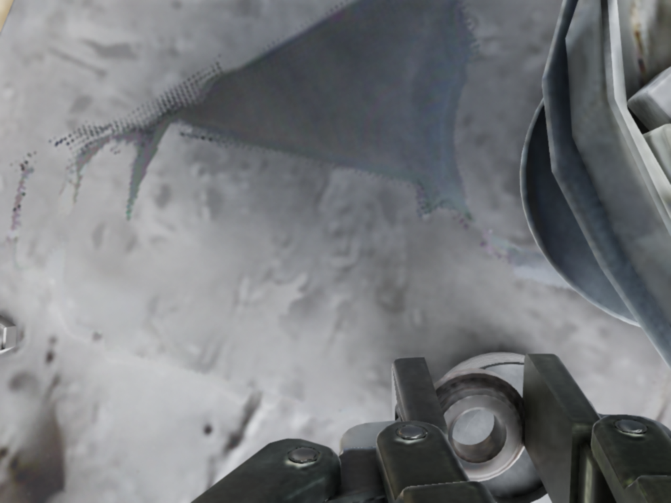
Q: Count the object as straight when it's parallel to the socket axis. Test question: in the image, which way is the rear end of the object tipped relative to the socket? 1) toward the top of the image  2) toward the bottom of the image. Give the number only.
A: 2

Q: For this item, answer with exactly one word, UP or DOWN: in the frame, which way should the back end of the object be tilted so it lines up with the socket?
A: UP

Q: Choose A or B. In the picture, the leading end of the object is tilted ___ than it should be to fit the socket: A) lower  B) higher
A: B

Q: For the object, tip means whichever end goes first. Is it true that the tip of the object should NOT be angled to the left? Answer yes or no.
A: yes

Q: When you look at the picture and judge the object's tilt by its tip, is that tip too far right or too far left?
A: The tip is too far left.

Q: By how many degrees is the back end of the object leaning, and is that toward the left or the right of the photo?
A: 5°, toward the right.

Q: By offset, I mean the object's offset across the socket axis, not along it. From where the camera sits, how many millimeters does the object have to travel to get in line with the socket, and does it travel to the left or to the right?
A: 11.2 mm, to the right

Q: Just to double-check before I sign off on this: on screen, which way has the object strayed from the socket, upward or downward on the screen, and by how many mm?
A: Upward, 9.3 mm

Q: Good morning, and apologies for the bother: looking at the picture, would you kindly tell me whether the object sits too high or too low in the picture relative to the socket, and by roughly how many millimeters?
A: Too high, by 9.3 mm
